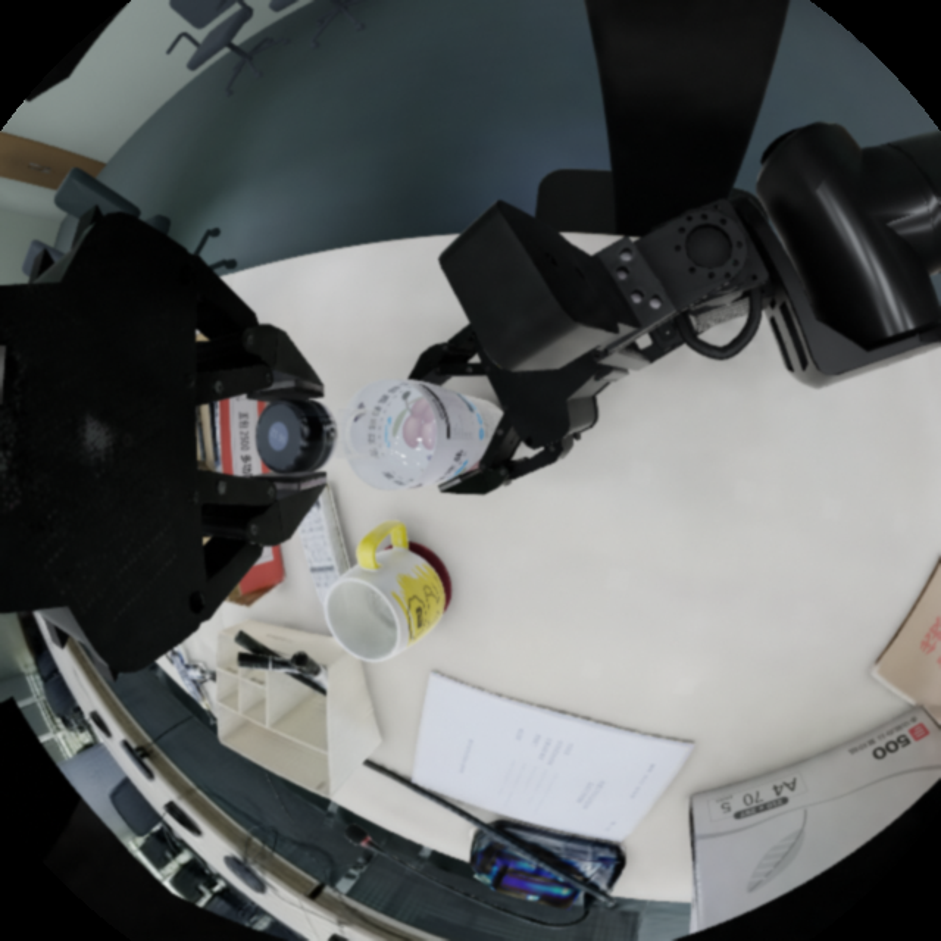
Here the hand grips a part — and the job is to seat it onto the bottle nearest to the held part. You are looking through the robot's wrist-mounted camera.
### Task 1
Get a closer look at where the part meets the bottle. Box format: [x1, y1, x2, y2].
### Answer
[240, 370, 400, 530]
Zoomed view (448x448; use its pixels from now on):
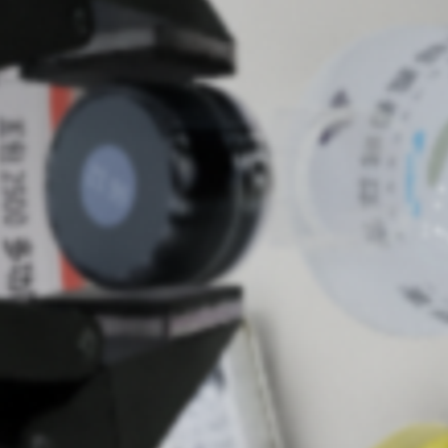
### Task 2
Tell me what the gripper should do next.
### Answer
Swing the part's back end 3° farther from the camera, pivoting on its leading end. Move the part 0.8 mm up in the image and 1.7 mm closer to the camera. Then slide it straight on.
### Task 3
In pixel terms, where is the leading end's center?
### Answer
[195, 183]
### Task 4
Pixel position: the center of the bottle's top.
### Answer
[293, 178]
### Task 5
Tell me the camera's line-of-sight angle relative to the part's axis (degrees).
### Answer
40°
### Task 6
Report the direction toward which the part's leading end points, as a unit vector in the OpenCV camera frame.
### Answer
[0.29, -0.08, 0.95]
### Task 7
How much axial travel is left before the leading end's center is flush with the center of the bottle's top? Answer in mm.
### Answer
23.2 mm
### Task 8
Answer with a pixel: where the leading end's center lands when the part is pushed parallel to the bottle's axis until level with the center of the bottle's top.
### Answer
[285, 182]
